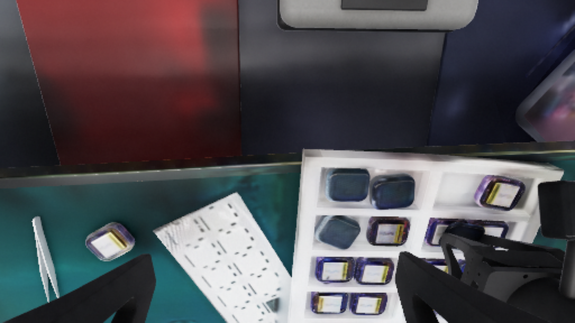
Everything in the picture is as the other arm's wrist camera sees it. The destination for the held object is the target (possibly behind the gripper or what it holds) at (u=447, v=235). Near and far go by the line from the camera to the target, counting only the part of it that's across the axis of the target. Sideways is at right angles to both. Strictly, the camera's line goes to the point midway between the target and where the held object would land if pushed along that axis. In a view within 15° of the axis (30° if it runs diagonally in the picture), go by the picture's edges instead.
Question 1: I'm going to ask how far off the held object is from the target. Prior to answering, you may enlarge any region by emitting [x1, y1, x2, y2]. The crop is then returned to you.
[400, 170, 520, 290]
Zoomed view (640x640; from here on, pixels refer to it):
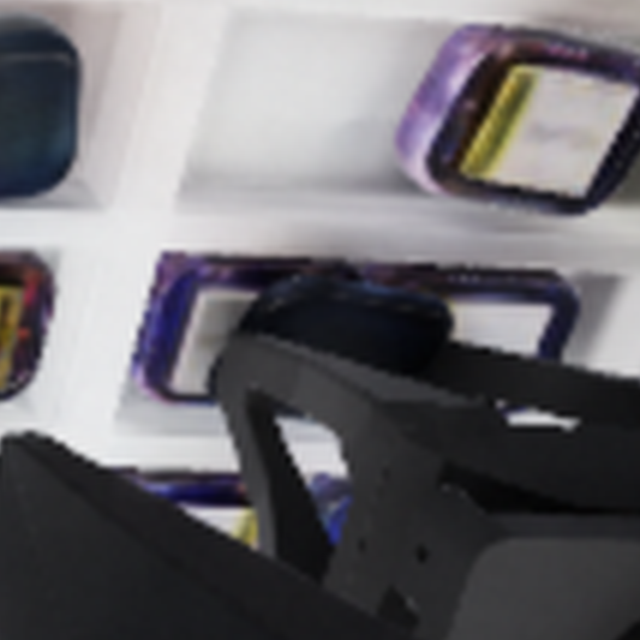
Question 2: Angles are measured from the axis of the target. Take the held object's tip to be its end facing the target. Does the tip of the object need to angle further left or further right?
Further left
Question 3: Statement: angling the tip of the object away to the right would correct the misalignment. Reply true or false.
false
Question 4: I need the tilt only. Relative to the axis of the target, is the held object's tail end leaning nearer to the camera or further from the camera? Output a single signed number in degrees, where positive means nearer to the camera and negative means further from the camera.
-4.9
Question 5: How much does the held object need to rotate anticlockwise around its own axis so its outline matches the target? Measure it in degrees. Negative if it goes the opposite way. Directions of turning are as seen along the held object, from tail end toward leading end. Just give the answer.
9.0
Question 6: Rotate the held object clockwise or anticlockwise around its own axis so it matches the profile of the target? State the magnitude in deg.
anticlockwise, 9.0 degrees
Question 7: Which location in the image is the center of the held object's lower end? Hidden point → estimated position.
(327, 351)
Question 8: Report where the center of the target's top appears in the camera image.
(251, 346)
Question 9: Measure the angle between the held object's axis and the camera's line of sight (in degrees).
51.9 degrees
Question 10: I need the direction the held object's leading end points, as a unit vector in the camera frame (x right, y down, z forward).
[-0.03, -0.50, 0.87]
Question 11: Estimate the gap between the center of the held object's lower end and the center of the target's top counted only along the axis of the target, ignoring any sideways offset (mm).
4 mm
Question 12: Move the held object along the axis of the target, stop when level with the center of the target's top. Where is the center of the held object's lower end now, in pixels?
(318, 341)
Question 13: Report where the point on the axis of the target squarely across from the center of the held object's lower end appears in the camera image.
(260, 356)
